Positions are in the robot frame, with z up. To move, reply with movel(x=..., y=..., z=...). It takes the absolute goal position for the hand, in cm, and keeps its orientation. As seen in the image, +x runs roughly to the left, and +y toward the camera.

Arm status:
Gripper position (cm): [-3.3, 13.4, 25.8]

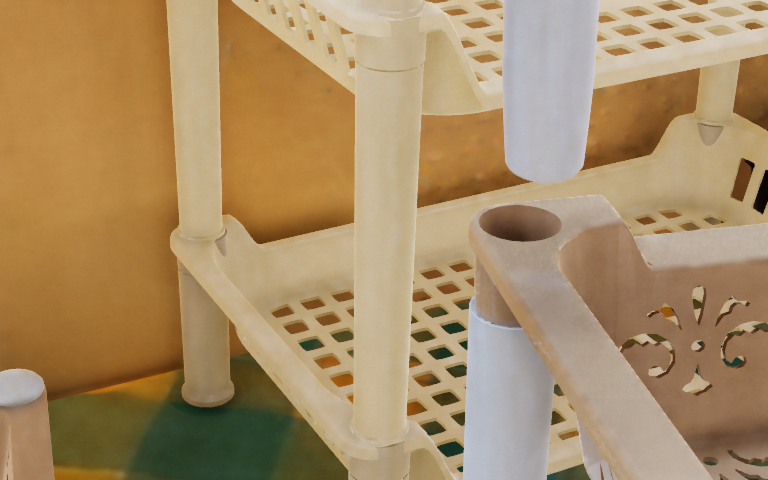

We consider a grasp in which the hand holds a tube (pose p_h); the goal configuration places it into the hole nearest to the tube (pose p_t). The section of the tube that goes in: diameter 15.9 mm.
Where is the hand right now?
[-3.3, 13.4, 25.8]

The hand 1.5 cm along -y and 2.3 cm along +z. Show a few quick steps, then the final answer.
Now at [-3.3, 13.4, 25.8]
Move by [0.0, -1.5, 2.3]
x: -3.3 + 0.0 = -3.3
y: 13.4 - 1.5 = 11.9
z: 25.8 + 2.3 = 28.1
Answer: movel(x=-3.3, y=11.9, z=28.1)
